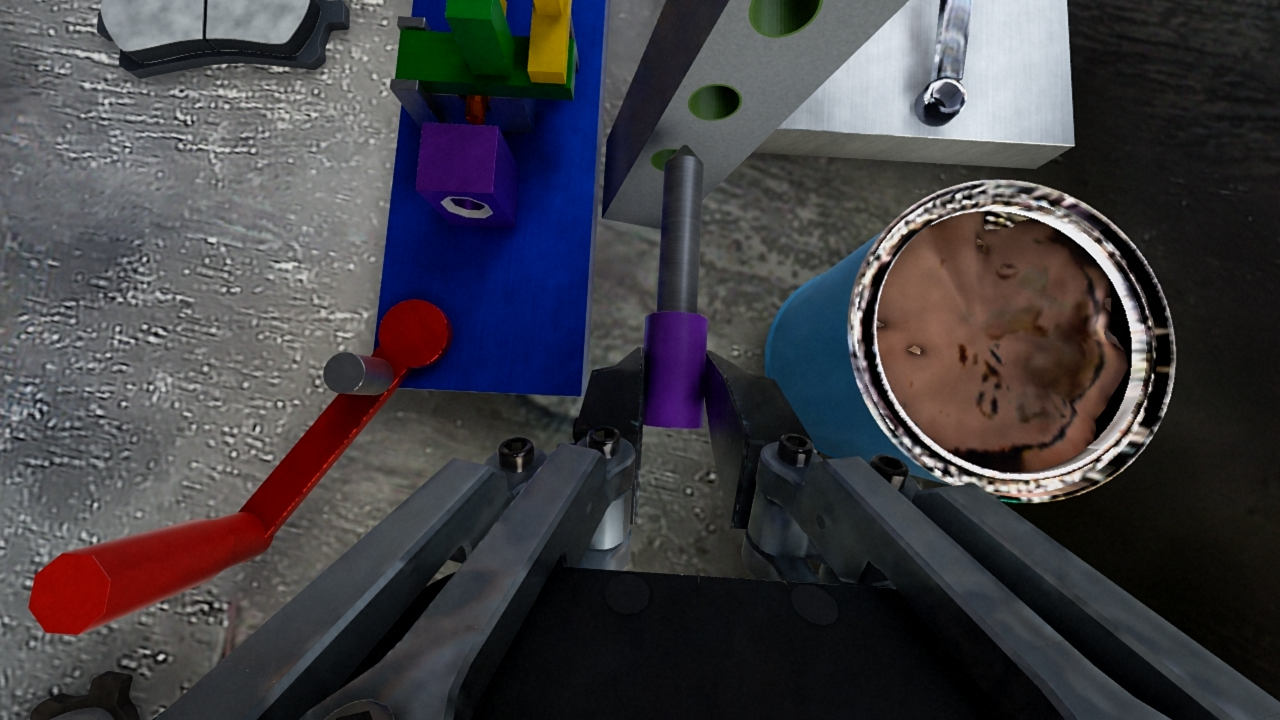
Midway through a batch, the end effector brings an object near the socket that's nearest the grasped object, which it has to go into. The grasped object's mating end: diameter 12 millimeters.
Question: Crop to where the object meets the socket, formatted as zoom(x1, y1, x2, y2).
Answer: zoom(550, 40, 840, 330)
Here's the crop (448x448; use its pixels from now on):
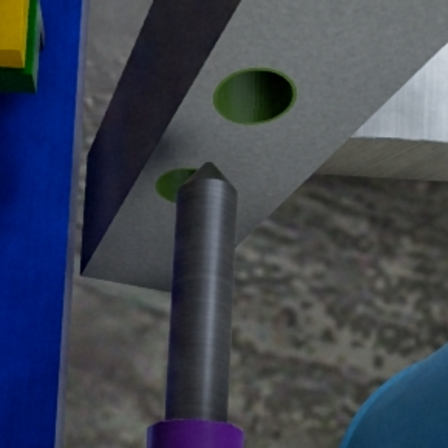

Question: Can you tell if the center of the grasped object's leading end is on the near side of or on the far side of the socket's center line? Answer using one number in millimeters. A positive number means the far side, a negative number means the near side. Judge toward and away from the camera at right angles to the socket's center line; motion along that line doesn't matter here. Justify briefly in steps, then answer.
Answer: Leading end at (208, 164), socket at (254, 97)
Gap along the axis ≈ 11.3 mm
Pushed straight in, it lands at (211, 111)
Its miss has a component of 12.5 px to the far side
Scale that way ≈ 3.46 px/mm
Offset = 12.5 / 3.46 = 3.6 mm
So: 3.6

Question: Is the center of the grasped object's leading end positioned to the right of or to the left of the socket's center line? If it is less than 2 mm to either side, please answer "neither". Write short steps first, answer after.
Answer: Leading end at (208, 164), socket at (254, 97)
Gap along the axis ≈ 11.3 mm
Pushed straight in, it lands at (211, 111)
Its miss has a component of 42.9 px left
Scale that way ≈ 5.13 px/mm
Offset = 42.9 / 5.13 = 8.4 mm
So: Left

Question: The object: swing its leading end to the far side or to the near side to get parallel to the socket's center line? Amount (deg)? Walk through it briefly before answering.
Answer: If it were straight, the object would be seen about 58° from end-on
It's seen about 59° from end-on
Its rear end leans 59 - 58 = 1° to the far side, so its leading end points to the near side
So: 1° to the far side

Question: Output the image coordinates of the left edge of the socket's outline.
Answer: (216, 98)

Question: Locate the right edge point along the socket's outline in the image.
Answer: (292, 96)

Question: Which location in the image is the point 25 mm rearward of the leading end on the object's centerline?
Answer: (202, 286)

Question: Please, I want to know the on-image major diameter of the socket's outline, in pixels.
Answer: 77

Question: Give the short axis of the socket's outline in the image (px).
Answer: 52

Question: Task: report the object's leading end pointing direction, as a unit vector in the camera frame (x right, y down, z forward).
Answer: [0.06, -0.99, 0.09]

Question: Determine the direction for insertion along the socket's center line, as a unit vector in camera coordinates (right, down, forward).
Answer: [0.05, -0.99, 0.11]

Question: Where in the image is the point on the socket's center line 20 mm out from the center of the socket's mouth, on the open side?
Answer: (251, 195)

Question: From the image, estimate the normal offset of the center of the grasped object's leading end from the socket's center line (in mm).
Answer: 9.1
